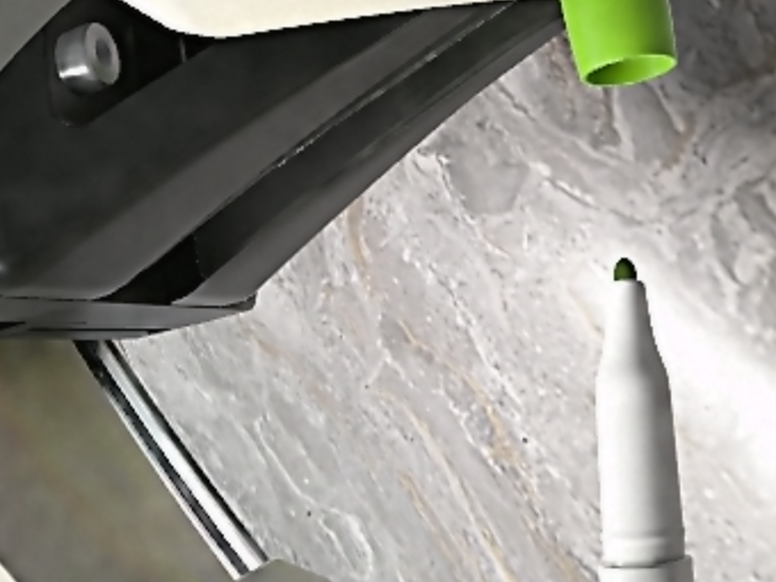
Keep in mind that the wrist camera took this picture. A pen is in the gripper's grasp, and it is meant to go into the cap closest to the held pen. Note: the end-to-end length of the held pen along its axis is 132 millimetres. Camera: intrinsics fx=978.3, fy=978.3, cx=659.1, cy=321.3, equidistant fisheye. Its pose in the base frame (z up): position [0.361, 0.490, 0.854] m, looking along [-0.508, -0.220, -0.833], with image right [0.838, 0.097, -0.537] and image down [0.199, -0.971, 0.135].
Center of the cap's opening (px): [629, 71]
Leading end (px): [624, 257]
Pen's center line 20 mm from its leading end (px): [636, 444]
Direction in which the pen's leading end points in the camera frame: [-0.07, -0.99, 0.10]
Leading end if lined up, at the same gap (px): [665, 249]
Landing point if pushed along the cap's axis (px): [588, 78]

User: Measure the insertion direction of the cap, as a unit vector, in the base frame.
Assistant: [-0.37, 0.93, -0.04]

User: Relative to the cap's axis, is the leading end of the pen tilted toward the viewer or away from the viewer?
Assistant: Away

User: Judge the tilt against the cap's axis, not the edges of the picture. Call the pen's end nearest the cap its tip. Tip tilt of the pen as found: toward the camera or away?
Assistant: As found, the tip is tilted 4° away from the camera.

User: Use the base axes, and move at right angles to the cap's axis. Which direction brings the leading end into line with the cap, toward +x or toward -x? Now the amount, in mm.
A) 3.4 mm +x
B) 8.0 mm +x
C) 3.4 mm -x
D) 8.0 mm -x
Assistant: A

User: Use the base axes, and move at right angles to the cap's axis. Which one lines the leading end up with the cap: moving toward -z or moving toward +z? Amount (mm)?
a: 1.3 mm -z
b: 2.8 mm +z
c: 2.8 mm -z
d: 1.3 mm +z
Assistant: c

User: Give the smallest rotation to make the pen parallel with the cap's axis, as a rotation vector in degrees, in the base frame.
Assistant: [7, 3, 4]
